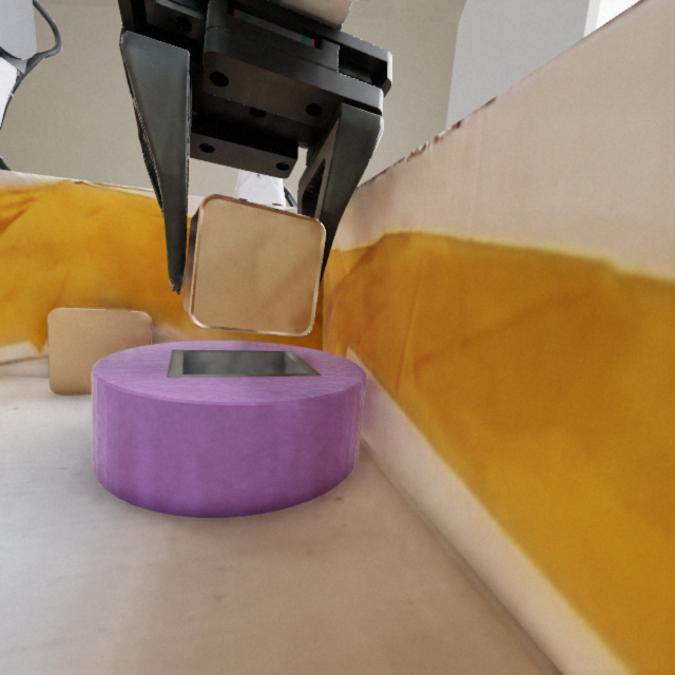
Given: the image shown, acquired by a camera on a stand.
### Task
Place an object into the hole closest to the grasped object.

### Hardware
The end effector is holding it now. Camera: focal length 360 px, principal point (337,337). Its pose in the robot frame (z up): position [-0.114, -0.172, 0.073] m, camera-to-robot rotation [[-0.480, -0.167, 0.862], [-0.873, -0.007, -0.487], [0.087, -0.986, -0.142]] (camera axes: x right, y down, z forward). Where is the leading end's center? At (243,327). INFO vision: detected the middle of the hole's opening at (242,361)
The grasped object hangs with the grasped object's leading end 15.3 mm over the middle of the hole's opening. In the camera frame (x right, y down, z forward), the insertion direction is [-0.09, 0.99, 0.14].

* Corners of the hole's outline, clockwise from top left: (183,351), (284,352), (308,373), (181,374)
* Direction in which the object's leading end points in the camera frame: [-0.14, 0.98, 0.11]
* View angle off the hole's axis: 77°
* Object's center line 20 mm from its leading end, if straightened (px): (246,279)
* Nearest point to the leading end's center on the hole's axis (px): (243,326)
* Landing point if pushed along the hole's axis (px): (242,363)
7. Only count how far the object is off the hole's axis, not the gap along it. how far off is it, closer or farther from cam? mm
closer, 4.0 mm
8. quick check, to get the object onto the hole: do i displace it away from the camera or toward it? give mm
away from the camera, 4.0 mm
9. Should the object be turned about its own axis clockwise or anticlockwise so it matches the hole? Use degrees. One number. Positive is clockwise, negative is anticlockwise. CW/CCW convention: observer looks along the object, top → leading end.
3
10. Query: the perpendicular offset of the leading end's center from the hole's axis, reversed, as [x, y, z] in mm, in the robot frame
[3.9, -1.0, 0.0]
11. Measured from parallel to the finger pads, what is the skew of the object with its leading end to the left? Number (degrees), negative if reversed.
1
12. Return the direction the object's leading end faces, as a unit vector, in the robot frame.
[-0.01, 0.07, -1.00]
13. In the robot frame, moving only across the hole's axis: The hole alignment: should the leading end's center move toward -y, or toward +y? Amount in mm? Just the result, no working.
1.0 mm -y
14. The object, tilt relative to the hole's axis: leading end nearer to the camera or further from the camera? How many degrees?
1° nearer
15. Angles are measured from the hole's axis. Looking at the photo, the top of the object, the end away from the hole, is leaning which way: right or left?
right
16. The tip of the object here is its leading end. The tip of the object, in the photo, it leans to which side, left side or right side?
left
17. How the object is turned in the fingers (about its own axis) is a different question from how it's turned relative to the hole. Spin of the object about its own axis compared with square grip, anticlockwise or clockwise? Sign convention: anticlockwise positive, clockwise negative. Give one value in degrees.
4
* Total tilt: 4°
